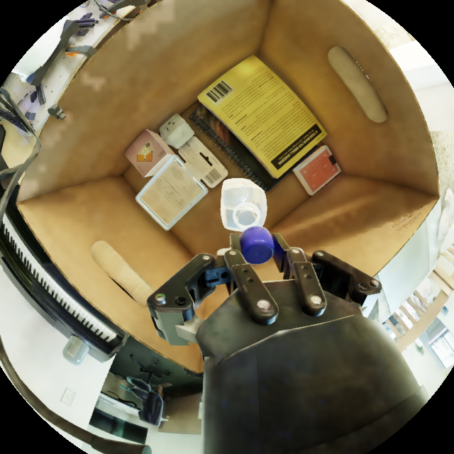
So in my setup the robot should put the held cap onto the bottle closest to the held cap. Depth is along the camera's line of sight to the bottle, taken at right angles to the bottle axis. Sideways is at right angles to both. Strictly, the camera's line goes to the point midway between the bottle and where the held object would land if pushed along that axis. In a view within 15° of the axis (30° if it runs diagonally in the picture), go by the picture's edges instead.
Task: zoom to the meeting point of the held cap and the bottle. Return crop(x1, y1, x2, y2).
crop(220, 200, 320, 300)
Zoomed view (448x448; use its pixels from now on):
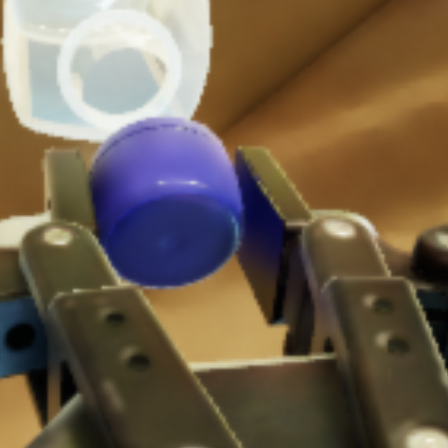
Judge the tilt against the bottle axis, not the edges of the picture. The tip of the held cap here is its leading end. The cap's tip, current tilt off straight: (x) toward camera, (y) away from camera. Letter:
x
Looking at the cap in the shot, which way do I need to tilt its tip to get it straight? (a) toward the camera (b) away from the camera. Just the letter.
b
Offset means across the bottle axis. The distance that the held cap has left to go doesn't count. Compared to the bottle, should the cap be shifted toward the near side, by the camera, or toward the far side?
Toward the near side, 7.7 mm.
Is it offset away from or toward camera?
Away
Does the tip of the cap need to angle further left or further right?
Further left
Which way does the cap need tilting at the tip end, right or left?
Left
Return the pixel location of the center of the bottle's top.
[128, 92]
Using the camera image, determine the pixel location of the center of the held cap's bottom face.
[158, 171]
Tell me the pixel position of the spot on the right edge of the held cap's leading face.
[225, 149]
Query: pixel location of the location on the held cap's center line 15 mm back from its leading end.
[167, 218]
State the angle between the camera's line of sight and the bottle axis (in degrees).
20
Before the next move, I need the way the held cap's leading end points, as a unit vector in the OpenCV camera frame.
[-0.01, -0.58, 0.82]
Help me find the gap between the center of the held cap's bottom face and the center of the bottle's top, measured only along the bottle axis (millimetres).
31.5
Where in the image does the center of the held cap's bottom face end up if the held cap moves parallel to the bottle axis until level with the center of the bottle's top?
[138, 120]
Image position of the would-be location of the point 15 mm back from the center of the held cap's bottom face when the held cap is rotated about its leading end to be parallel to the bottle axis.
[169, 202]
